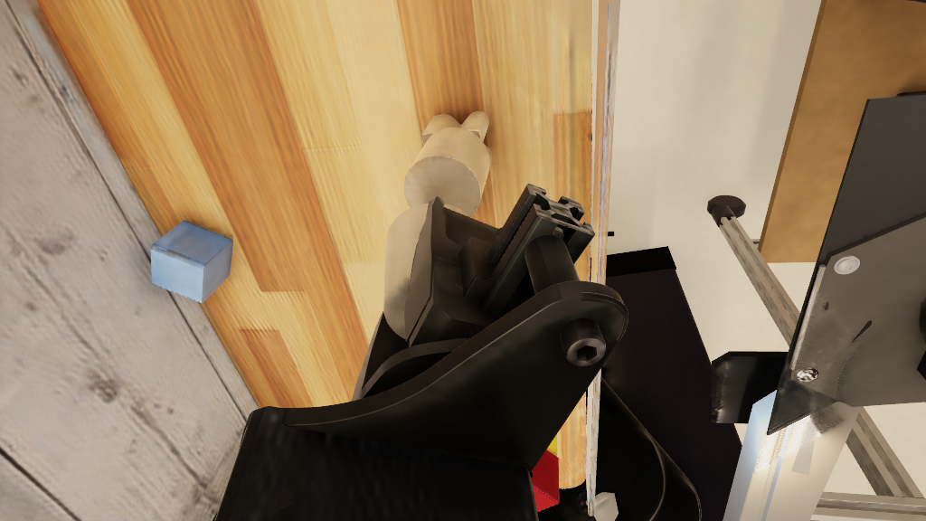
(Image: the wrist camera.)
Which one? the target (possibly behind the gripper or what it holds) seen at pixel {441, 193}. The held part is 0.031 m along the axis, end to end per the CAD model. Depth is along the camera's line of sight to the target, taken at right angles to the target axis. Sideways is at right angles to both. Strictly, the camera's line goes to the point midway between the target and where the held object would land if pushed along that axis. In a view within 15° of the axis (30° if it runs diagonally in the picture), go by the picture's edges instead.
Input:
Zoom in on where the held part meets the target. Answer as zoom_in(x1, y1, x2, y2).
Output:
zoom_in(280, 100, 510, 330)
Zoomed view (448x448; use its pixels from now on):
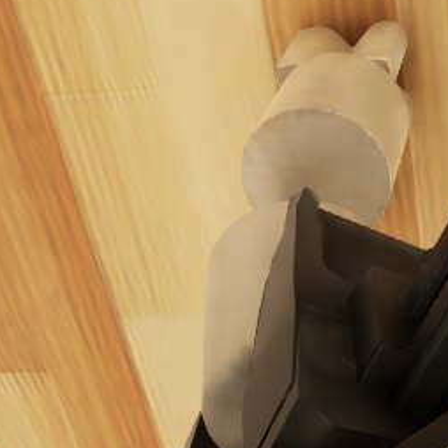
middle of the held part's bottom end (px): [297, 273]
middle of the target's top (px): [315, 180]
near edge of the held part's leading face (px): [328, 199]
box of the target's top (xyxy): [240, 107, 391, 247]
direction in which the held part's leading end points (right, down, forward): [-0.11, -0.63, 0.77]
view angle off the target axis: 29 deg
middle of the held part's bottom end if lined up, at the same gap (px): [278, 265]

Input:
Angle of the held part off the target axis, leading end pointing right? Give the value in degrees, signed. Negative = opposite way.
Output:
-16

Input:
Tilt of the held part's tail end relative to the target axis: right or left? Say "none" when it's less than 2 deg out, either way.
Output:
right
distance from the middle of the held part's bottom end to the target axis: 3 mm
